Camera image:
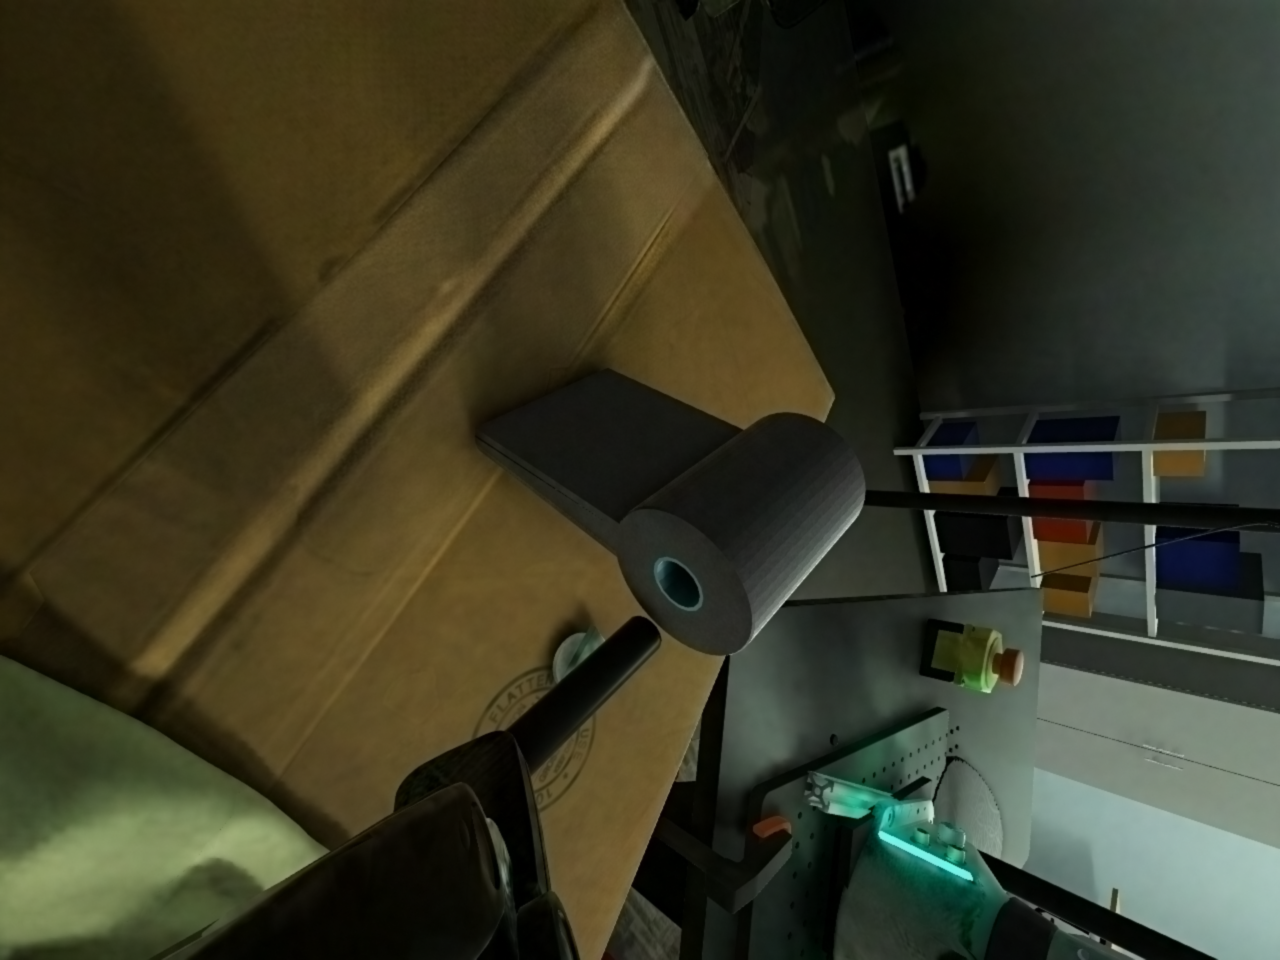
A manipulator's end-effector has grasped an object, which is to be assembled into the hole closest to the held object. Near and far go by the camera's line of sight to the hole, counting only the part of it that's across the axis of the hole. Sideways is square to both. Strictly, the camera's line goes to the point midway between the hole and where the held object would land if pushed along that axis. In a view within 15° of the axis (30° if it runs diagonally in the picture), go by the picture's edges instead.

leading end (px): [648, 629]
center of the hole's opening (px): [677, 584]
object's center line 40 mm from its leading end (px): [528, 743]
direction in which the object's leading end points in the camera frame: [0.64, -0.42, 0.64]
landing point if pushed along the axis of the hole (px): [651, 627]
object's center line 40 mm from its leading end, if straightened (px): [526, 744]
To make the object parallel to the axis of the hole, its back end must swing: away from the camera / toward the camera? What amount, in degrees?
away, 3°
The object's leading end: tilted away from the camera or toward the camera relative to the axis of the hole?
away
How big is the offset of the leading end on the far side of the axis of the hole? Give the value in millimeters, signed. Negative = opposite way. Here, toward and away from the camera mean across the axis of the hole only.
22.5
